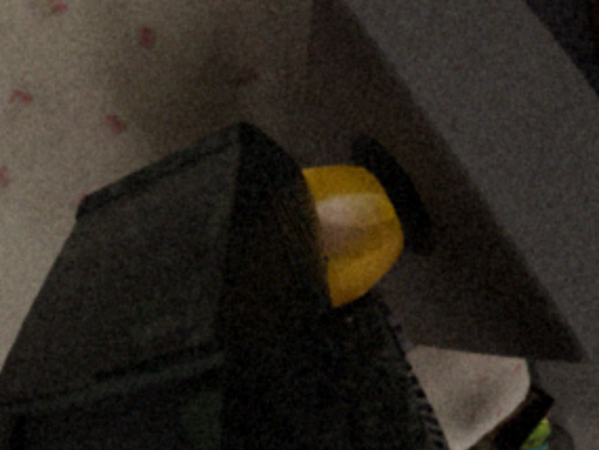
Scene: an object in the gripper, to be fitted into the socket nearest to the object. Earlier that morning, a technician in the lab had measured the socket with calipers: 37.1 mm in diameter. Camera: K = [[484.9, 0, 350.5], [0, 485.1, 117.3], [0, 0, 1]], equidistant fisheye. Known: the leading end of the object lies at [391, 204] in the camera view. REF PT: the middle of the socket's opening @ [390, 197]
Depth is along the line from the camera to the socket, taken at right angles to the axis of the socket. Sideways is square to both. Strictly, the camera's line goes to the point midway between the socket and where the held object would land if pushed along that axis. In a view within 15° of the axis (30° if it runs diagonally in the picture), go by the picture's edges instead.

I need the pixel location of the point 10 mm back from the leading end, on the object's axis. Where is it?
[353, 222]
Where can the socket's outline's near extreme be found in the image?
[412, 182]
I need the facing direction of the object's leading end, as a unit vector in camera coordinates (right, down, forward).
[0.90, -0.43, 0.01]
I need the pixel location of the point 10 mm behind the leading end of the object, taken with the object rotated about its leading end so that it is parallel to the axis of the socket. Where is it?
[356, 225]
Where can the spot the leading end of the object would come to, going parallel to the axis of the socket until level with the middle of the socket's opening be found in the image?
[405, 196]
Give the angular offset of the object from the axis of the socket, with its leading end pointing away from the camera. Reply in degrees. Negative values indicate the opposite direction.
-18
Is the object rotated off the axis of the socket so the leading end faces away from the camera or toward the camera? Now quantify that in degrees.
18° toward
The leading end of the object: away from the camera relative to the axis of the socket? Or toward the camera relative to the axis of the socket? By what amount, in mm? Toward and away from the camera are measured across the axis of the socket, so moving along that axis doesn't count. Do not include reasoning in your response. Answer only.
10.0 mm toward
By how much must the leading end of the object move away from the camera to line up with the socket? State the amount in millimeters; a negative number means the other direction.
10.0
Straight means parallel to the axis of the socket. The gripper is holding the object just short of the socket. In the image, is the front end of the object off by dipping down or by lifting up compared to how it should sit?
down
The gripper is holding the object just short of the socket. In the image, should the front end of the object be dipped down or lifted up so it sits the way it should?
up
